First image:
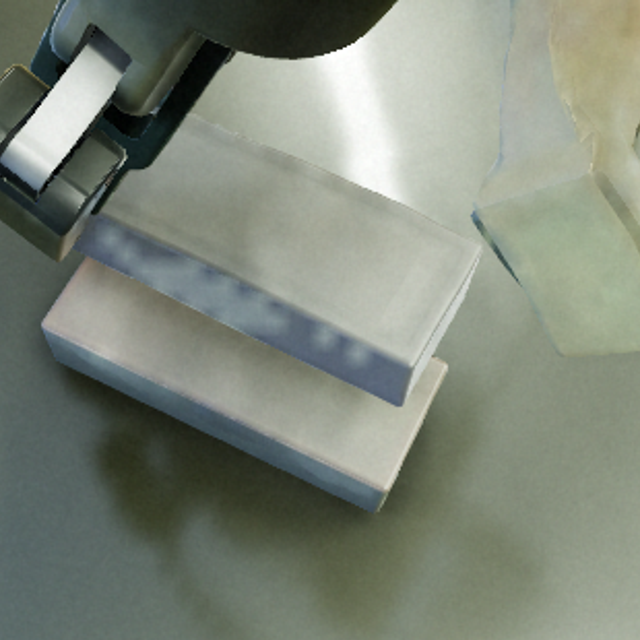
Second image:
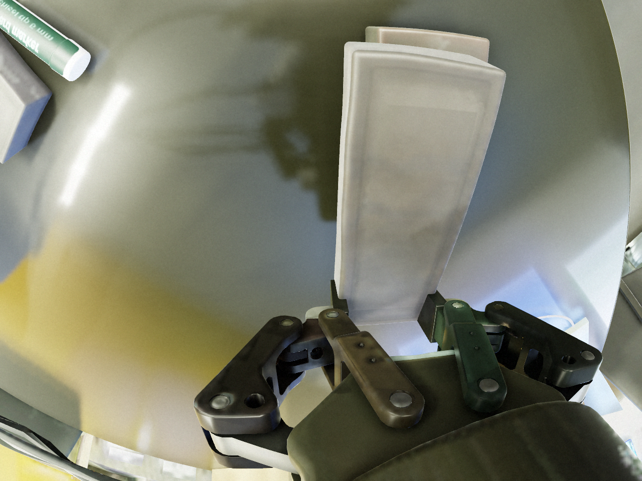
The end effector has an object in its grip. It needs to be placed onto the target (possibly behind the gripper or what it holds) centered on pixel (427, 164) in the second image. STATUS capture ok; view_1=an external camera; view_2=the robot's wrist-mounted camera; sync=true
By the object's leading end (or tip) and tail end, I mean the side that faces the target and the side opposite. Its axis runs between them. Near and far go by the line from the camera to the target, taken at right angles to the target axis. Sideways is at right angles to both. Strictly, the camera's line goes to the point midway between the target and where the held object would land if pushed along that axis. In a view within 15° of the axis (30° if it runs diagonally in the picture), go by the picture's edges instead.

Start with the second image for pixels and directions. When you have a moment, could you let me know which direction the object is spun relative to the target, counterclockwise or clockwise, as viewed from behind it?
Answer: Clockwise
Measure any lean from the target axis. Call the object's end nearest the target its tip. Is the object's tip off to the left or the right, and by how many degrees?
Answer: The right, 4°
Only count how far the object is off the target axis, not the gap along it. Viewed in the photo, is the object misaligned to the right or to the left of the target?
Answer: Left
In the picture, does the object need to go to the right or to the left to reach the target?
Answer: It needs to go to the right.
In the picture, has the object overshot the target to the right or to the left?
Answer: It has overshot to the left.
